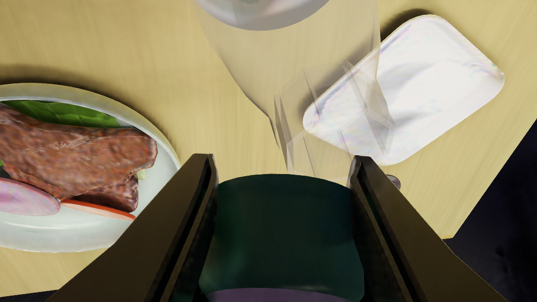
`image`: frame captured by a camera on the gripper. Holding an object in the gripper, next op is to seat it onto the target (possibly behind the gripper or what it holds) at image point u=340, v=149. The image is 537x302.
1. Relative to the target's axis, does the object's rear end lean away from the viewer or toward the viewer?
away

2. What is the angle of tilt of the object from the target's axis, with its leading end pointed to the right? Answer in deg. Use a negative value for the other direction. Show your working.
Leading end at (284, 207)
10 mm back along its center line: (282, 256)
If it were straight, that would be at (294, 251)
The difference has a component of 14.2 px to the left
At about 5.23 px/mm, that's 14.2 / 5.23 = 2.7 mm
Its rear end leans asin(2.7 / 10) = 16° that way, so its leading end points to the right
=> 16
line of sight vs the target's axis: 53°
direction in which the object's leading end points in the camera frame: [0.06, -0.88, 0.47]
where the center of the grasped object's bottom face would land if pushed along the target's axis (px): (275, 167)
